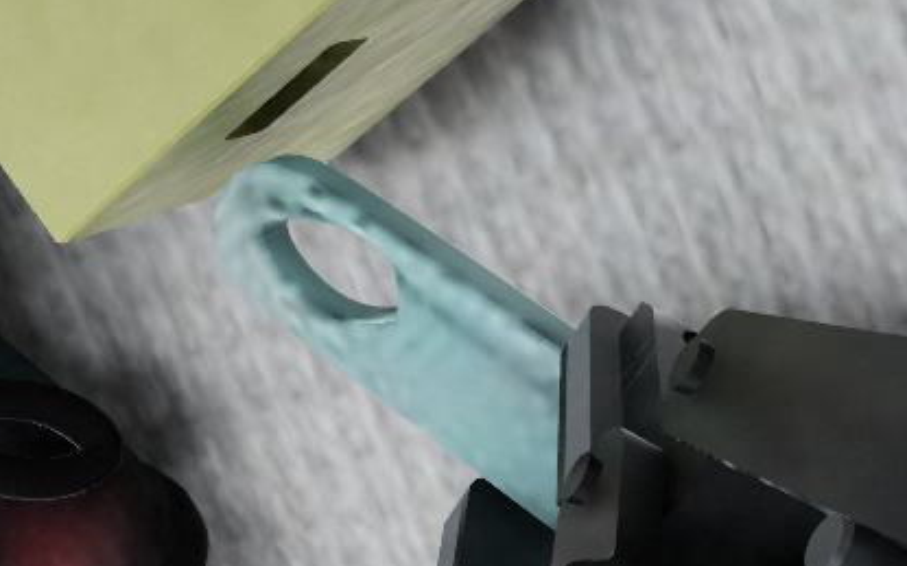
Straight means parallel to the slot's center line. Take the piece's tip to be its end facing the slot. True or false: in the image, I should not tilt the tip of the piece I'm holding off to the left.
True
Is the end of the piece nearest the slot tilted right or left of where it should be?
left
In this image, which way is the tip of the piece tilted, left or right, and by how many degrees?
Left, 18.8 degrees
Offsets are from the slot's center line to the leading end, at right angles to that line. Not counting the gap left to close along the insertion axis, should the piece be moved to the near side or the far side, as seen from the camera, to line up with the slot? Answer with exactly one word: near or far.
near
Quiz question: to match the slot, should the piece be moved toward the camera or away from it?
Toward it
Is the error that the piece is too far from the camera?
Yes
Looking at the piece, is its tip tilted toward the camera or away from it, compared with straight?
away
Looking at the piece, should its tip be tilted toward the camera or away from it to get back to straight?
toward
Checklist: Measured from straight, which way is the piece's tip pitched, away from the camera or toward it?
The tip is pitched 5.9° away from the camera.
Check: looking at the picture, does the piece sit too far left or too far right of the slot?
Too far left
